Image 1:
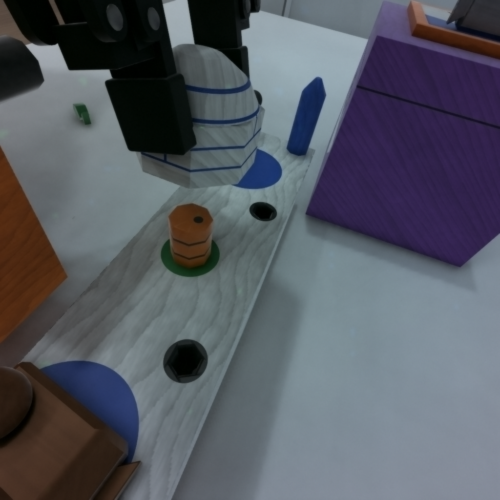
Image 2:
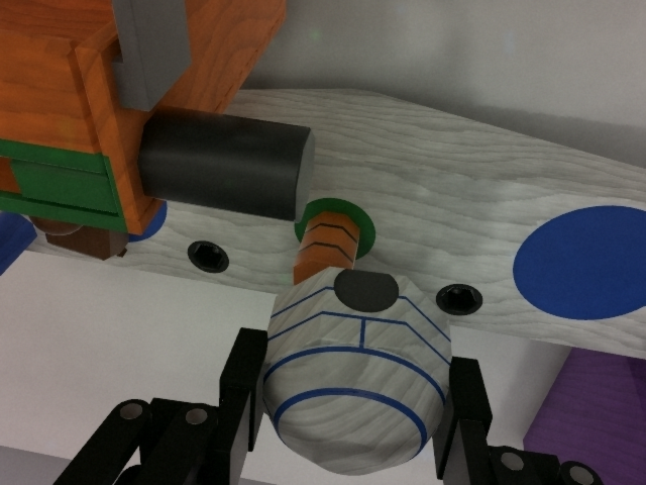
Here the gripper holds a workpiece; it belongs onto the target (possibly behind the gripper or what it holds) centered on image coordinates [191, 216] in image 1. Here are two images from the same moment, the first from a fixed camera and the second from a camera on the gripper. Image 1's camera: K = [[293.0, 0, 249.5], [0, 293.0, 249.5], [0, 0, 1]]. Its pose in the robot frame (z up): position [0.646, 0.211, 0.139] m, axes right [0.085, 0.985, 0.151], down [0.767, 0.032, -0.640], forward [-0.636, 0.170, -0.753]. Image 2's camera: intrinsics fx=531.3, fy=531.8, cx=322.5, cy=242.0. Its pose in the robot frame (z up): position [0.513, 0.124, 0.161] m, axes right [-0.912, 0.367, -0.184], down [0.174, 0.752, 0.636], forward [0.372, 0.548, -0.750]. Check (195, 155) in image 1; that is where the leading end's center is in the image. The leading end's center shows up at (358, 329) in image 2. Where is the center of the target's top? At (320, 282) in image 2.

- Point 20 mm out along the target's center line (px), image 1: (191, 169)
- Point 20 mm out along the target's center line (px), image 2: (304, 342)
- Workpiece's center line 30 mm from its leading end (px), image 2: (346, 454)
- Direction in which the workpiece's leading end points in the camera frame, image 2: [0.12, -0.65, 0.75]
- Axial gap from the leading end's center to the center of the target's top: 17 mm
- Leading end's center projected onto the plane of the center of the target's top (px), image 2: (367, 277)
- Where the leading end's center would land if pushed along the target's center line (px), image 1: (194, 194)

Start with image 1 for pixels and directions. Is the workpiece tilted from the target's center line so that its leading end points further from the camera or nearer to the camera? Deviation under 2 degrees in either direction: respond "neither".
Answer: Nearer

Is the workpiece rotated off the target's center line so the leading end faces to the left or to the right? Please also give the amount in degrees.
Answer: Left, 2 degrees

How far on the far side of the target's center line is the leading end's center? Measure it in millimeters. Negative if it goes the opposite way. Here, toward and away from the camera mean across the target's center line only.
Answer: 13

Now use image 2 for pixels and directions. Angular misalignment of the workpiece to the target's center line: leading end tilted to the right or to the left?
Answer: Left

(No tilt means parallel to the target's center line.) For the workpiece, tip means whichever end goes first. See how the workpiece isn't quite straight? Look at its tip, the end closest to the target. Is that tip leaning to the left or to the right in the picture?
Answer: Left
